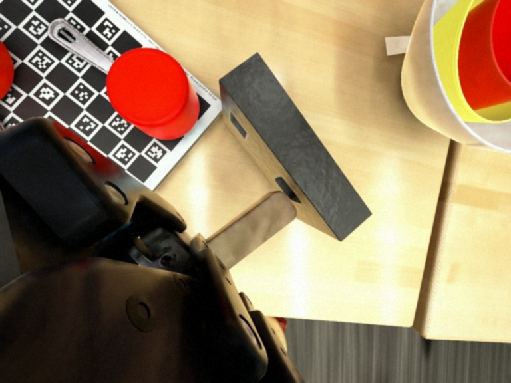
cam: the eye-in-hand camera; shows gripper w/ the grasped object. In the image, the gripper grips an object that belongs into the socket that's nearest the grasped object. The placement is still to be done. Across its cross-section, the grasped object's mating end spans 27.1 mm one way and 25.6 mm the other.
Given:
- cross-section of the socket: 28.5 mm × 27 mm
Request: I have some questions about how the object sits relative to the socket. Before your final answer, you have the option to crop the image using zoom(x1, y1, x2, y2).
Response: zoom(180, 140, 340, 300)
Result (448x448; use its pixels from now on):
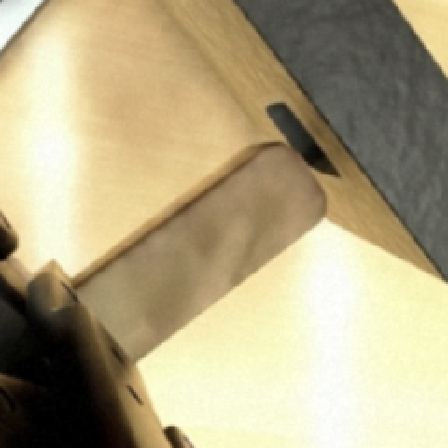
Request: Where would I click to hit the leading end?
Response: (290, 170)
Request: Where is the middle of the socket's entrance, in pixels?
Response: (298, 139)
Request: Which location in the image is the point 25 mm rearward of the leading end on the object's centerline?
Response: (224, 224)
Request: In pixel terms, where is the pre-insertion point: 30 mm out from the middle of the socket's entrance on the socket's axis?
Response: (221, 203)
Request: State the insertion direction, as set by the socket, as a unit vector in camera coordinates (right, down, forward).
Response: [0.77, -0.63, 0.08]
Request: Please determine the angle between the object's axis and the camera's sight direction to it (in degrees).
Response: 66.5
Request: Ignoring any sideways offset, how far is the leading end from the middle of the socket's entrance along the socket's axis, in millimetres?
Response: 8.8 mm
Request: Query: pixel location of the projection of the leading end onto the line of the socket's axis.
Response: (276, 157)
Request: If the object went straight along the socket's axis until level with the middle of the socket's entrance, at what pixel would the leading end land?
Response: (314, 150)
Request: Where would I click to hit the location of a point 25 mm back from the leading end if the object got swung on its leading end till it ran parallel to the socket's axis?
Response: (223, 226)
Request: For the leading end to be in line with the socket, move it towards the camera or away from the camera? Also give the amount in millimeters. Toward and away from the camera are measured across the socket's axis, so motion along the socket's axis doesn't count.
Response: Can't tell exactly from this view: probably between 3.0 mm away and 14.0 mm away. A closer look or another angle would help.
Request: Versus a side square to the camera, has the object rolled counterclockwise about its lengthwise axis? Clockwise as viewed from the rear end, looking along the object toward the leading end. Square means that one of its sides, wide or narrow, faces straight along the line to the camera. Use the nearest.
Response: No
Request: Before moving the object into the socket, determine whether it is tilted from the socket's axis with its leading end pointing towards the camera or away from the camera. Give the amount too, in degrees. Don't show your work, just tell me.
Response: 13.5 degrees away
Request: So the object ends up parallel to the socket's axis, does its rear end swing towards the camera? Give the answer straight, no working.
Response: No
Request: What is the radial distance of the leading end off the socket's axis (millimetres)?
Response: 7.9
